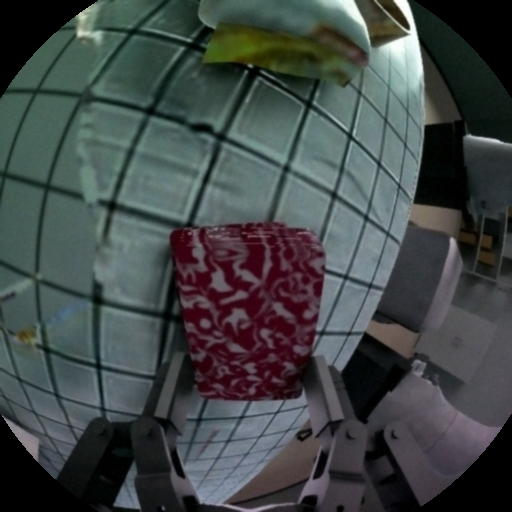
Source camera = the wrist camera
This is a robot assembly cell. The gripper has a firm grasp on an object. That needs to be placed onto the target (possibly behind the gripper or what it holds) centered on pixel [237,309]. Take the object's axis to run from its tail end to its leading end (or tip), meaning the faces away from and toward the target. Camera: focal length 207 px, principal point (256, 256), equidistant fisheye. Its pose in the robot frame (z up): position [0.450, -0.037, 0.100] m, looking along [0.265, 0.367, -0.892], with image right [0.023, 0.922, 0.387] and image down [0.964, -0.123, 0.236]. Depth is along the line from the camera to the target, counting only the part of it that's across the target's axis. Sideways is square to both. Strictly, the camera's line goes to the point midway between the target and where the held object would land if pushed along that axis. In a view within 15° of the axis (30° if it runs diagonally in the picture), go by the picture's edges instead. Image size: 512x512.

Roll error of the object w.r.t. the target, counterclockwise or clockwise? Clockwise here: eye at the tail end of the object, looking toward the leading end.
clockwise
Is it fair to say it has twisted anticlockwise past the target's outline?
No
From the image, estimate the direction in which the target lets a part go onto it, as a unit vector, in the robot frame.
[0.00, 0.00, -1.00]
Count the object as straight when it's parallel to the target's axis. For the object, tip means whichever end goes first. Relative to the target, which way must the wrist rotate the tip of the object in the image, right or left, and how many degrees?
Left, 18 degrees
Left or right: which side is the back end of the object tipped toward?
Left
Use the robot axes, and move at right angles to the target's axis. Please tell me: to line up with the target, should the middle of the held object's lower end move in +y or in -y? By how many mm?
0 mm
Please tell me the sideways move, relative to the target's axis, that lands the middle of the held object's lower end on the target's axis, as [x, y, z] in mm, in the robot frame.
[-0.3, -0.4, 0.0]
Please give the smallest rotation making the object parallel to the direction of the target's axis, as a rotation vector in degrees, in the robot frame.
[-21, 2, 0]
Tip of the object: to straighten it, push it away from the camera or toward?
Toward
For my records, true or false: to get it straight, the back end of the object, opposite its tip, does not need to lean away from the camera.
False
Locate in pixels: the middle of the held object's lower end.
(247, 324)
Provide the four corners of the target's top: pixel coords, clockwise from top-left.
(167, 229), (287, 220), (283, 355), (196, 379)
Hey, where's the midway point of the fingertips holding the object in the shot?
(249, 371)
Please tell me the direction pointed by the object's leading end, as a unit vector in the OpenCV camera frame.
[-0.03, -0.24, 0.97]
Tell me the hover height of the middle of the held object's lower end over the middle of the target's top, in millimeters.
14 mm
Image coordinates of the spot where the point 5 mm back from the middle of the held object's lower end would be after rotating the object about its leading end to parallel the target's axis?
(251, 329)
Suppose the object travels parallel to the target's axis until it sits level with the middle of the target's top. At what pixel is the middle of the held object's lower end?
(238, 310)
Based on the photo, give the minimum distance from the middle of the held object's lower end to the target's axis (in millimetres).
0 mm
